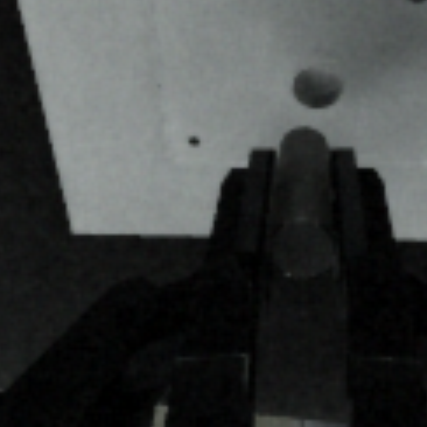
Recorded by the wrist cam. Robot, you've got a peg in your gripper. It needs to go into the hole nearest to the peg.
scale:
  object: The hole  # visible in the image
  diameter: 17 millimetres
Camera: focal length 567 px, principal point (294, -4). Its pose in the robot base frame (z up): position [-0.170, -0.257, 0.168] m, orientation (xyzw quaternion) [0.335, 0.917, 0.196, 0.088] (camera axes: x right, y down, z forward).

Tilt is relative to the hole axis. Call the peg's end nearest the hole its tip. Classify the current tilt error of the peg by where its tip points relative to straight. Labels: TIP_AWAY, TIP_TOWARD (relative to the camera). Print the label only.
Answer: TIP_AWAY
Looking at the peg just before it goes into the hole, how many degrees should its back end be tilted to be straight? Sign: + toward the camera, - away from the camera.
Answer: -12°
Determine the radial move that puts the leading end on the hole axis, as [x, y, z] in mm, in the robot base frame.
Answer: [-9.5, -4.4, 0.0]
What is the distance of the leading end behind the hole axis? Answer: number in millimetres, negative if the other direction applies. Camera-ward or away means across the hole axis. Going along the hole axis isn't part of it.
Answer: 9
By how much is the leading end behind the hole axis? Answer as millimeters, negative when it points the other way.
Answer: 9
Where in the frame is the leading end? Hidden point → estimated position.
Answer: (303, 149)
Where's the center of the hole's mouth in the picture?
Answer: (317, 88)
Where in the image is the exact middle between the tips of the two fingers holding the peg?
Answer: (302, 191)
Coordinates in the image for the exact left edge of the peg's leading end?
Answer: (278, 149)
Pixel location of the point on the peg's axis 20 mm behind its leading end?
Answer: (303, 183)
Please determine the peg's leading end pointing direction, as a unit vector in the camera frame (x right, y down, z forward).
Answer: [0.03, -0.22, 0.98]
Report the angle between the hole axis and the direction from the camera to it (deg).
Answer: 34 degrees
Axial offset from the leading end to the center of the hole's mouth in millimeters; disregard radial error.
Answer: 21 mm
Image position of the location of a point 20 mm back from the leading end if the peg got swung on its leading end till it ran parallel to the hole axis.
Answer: (302, 195)
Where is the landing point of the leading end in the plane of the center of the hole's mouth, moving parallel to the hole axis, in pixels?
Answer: (304, 110)
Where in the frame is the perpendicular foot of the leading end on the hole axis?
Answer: (318, 125)
